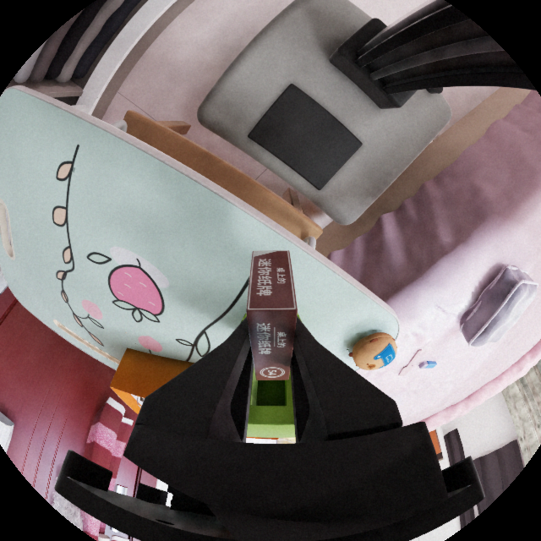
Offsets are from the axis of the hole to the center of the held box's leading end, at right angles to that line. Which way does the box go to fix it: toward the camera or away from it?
Toward the camera, 5 mm.
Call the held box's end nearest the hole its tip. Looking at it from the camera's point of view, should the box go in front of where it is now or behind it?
front
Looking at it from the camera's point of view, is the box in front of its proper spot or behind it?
behind
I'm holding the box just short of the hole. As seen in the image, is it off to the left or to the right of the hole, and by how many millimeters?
To the right, 3 mm
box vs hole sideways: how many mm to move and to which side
3 mm, left
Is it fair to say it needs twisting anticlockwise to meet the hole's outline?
No
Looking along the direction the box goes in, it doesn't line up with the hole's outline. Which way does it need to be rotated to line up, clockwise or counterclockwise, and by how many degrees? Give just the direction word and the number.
clockwise 1.9
